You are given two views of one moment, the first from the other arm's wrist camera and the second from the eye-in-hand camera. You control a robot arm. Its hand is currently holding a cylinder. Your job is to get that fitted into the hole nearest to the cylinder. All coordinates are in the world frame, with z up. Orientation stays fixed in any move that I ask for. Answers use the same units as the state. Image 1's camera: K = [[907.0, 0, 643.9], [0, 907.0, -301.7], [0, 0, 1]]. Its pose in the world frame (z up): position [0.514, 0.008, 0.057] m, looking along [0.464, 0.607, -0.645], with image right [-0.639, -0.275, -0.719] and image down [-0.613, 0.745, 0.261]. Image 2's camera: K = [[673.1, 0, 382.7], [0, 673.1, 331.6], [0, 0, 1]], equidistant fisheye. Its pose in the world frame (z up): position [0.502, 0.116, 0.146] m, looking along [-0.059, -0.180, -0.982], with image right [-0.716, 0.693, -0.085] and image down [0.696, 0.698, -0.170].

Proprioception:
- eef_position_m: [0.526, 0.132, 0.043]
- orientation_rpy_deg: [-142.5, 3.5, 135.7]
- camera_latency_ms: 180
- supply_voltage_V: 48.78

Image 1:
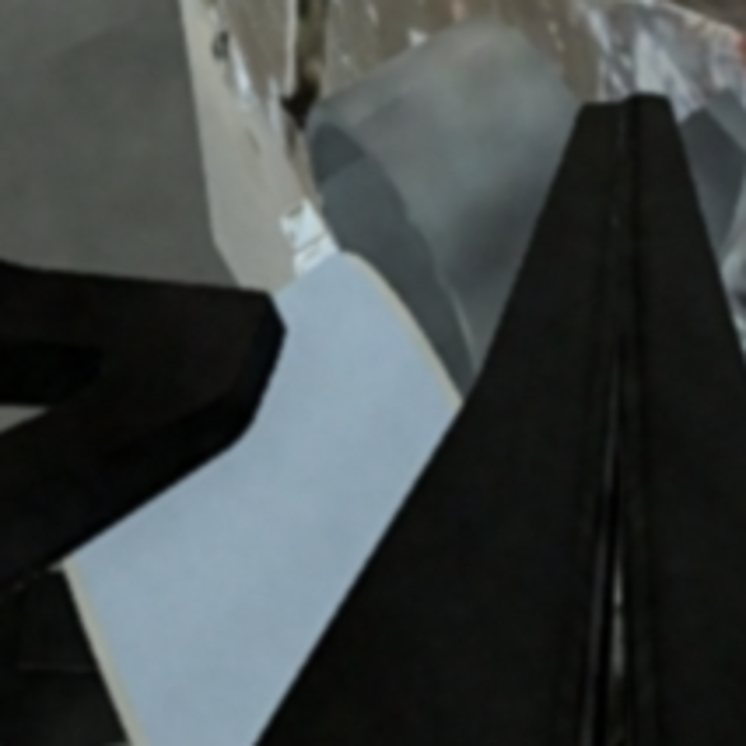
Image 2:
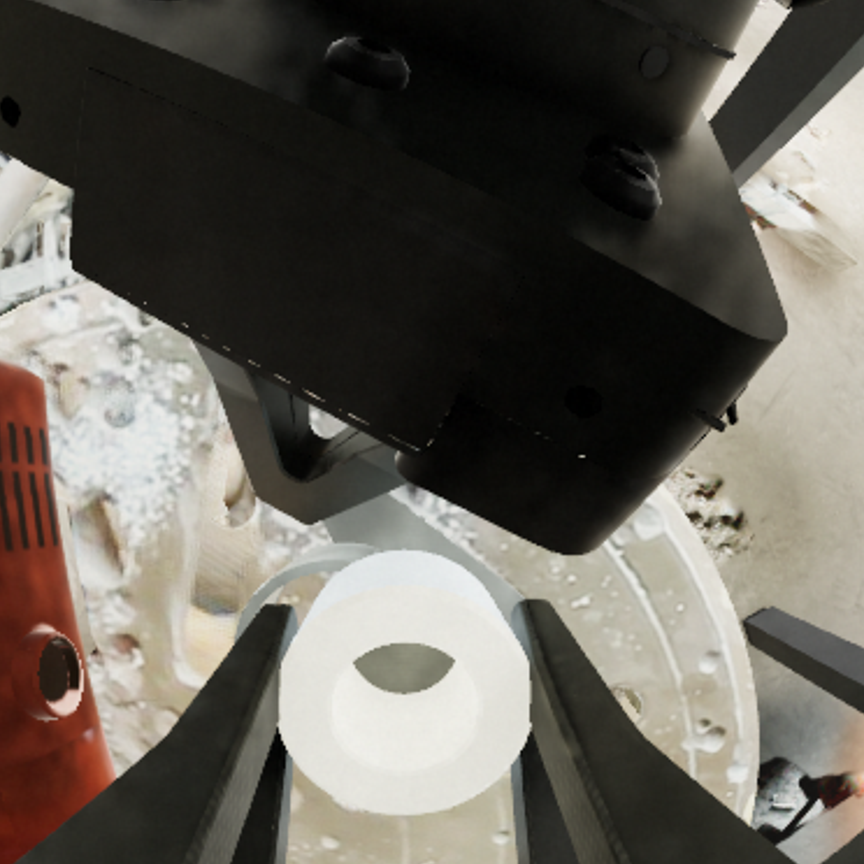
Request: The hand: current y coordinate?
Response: 0.132
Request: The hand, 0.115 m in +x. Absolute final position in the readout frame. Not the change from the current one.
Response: [0.641, 0.132, 0.043]
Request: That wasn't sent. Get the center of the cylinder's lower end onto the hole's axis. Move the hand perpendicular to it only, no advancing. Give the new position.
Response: [0.538, 0.127, 0.043]
